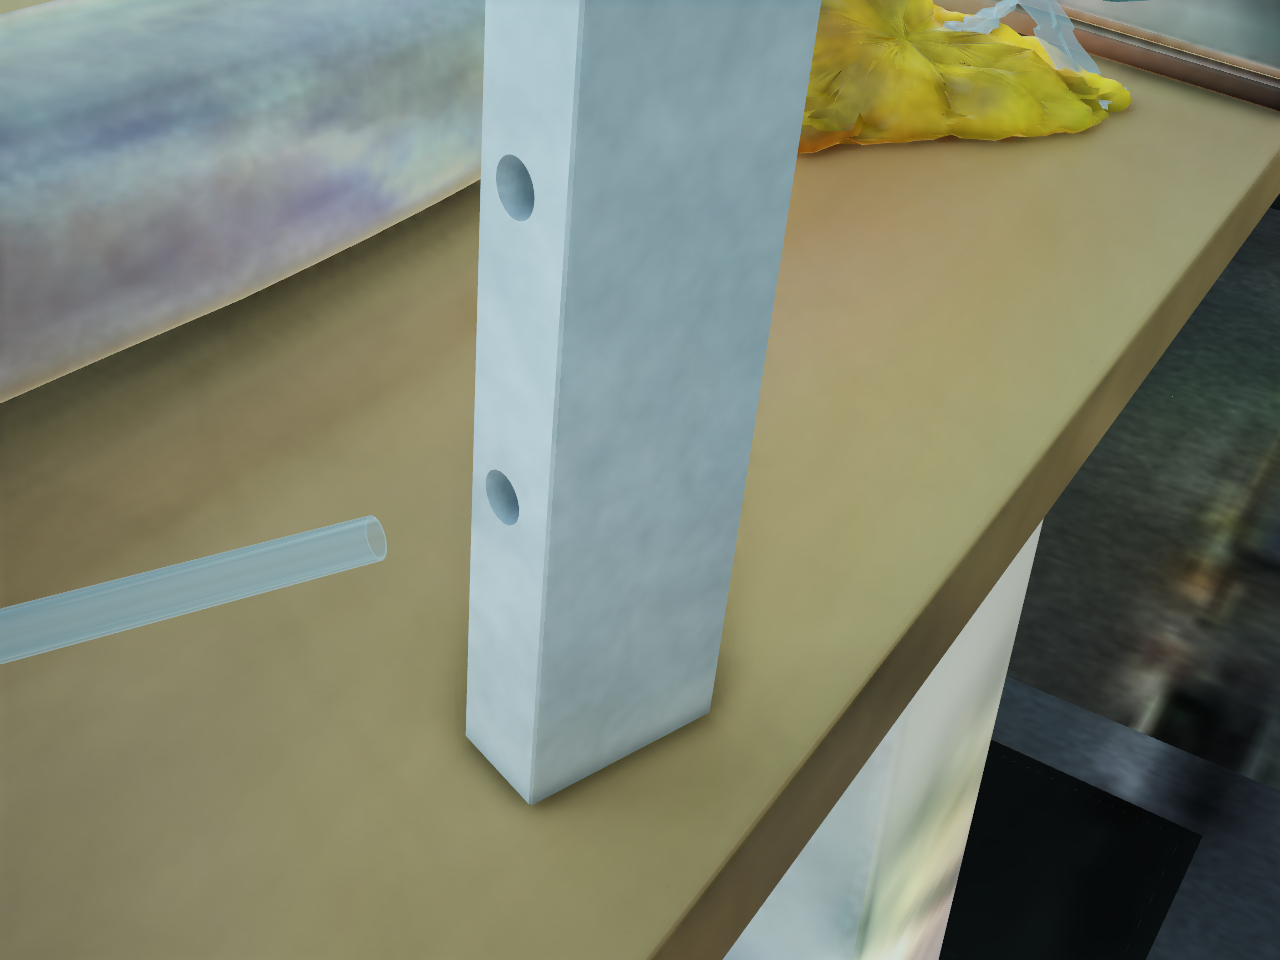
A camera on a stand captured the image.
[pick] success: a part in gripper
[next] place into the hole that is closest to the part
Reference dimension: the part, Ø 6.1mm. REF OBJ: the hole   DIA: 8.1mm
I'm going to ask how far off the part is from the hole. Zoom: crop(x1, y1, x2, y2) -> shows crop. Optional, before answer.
crop(50, 290, 550, 790)
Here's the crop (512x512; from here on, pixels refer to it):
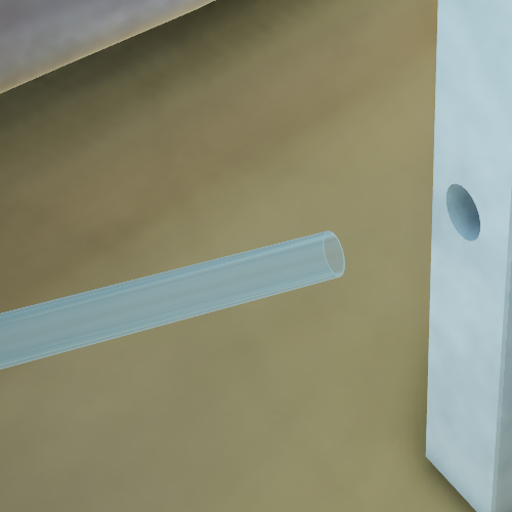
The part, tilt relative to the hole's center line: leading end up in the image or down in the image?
Down
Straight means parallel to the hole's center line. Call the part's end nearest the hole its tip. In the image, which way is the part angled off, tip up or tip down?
Tip down
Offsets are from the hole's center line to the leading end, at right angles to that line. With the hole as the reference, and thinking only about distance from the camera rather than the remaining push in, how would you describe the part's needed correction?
Closer to the camera
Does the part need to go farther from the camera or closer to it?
Closer to the camera, by 1.8 mm.
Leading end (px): (333, 253)
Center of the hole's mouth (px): (463, 212)
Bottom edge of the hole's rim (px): (473, 241)
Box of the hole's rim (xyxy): [446, 184, 480, 240]
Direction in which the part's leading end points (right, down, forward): [0.80, -0.21, 0.56]
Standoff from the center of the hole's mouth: 18.8 mm
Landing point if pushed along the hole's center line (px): (454, 208)
